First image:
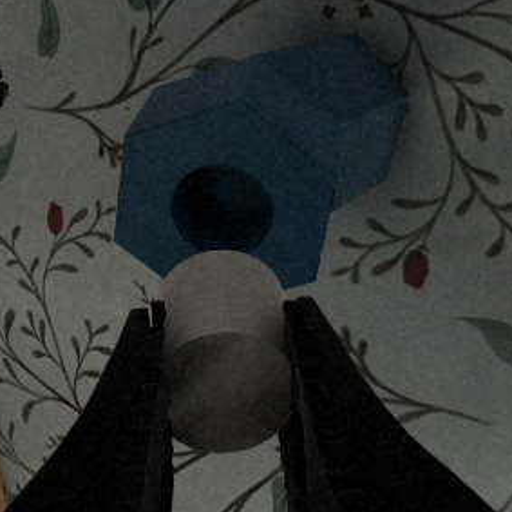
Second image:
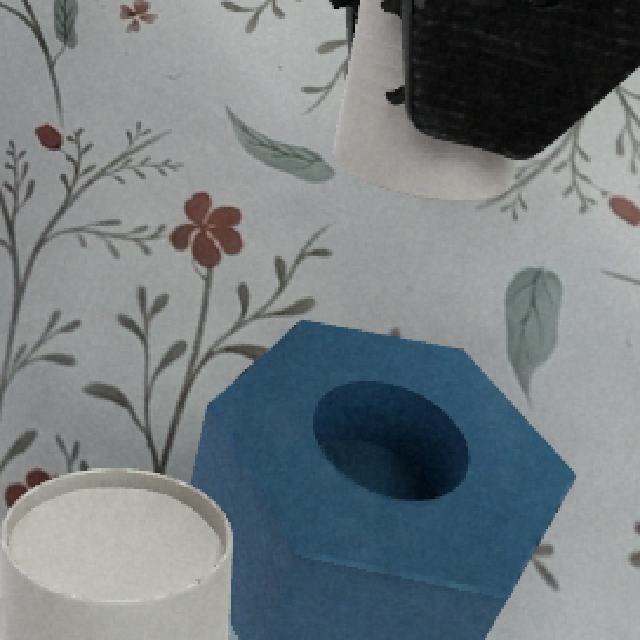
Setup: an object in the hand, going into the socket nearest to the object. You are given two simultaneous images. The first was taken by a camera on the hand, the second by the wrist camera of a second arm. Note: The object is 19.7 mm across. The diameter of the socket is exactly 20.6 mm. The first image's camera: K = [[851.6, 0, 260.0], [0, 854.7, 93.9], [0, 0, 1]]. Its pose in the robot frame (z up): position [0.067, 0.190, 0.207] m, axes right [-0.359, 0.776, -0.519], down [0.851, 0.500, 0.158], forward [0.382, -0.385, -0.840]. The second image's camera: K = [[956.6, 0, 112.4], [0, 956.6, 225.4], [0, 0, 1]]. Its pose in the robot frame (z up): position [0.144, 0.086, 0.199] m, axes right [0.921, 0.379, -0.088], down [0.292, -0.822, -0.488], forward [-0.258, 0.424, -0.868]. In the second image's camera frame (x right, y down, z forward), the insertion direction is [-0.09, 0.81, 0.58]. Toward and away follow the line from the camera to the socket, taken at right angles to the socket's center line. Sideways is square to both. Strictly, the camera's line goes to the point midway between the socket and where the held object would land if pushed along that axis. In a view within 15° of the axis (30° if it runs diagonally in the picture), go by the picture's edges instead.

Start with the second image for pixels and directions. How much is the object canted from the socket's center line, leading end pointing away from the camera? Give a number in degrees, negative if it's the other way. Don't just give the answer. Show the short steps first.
If it were straight, the object would be seen about 61° from end-on
It's seen about 71° from end-on
Its tail end leans 71 - 61 = 10° away from the camera, so its leading end points towards the camera
So: -10
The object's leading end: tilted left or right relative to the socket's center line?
Right
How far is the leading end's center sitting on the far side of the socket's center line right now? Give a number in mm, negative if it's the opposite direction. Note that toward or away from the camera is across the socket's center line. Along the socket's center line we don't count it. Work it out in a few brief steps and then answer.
The second image: leading end at (420, 166), socket at (390, 436)
The first image: leading end at (220, 305), socket at (221, 211)
Let g be the gap along the axis, d the offset away from the second image's camera, and s the offset to the right in the second image
s ≈ -7.4 mm
In the second image it looks 29.6 mm out along the axis: 0.72 g + 0.69 d + 0.03 s = 29.6
In the first image it looks 4.2 mm across the axis (right is positive): 0.99 d - 0.14 s = 4.2
Solving: g = 38.4 mm, d = 3.2 mm
So: +3.2
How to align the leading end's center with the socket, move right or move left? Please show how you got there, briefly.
Leading end at (420, 166), socket at (390, 436)
Gap along the axis ≈ 38.2 mm
Pushed straight in, it lands at (342, 400)
Its miss has a component of 57.4 px left
Scale that way ≈ 7.78 px/mm
Offset = 57.4 / 7.78 = 7.4 mm
So: Right
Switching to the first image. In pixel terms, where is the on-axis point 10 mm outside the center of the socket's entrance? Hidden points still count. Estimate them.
(213, 237)
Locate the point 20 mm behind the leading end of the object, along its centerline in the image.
(224, 393)
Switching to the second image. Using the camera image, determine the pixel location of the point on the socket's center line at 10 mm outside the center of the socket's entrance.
(410, 383)
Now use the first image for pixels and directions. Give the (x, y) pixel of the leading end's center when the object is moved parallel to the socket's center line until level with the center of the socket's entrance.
(251, 188)
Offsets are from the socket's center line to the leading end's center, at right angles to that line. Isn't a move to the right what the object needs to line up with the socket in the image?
No
